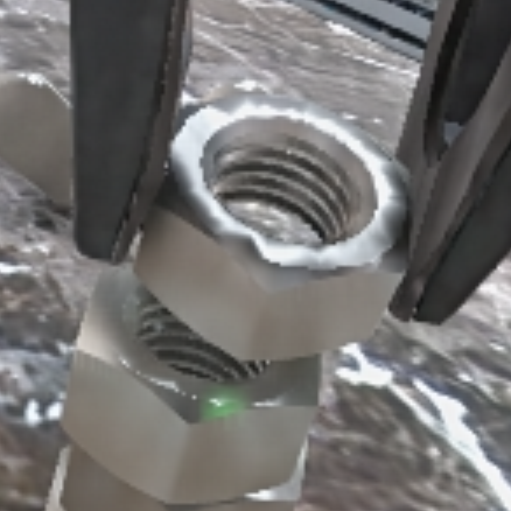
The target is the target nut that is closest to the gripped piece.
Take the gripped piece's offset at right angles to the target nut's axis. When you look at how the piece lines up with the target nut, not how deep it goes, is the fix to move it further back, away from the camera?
No
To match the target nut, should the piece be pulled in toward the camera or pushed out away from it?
Pulled in
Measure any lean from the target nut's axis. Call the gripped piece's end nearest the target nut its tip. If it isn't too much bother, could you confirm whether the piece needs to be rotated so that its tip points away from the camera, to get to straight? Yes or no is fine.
No
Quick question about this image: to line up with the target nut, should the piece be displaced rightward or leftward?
It should be displaced leftward.
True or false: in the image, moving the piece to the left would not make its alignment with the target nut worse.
True
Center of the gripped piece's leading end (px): (257, 262)
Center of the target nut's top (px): (207, 324)
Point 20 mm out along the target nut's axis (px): (256, 149)
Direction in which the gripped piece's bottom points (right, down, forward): [-0.21, 0.71, 0.68]
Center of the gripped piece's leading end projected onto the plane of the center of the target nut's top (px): (244, 307)
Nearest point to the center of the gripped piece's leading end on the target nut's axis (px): (220, 277)
